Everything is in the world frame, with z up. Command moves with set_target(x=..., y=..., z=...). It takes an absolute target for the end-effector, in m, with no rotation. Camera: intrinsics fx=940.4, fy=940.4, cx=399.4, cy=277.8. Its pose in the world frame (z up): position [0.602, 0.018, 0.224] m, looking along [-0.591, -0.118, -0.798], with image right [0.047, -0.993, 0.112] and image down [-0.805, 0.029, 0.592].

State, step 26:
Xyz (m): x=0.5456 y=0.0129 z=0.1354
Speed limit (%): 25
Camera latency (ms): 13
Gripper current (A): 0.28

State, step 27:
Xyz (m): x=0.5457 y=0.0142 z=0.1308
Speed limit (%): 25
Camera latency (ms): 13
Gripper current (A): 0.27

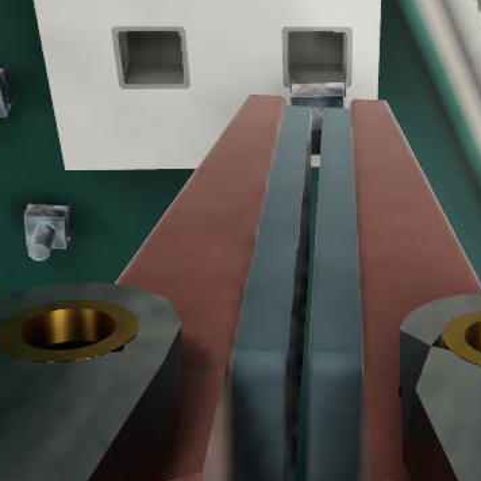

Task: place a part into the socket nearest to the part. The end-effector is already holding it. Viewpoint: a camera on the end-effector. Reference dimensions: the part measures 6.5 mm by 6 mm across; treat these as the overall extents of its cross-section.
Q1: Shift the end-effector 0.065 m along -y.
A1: set_target(x=0.5457, y=-0.0508, z=0.1308)

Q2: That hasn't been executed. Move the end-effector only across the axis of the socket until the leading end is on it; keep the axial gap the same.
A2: set_target(x=0.5479, y=0.0143, z=0.1308)
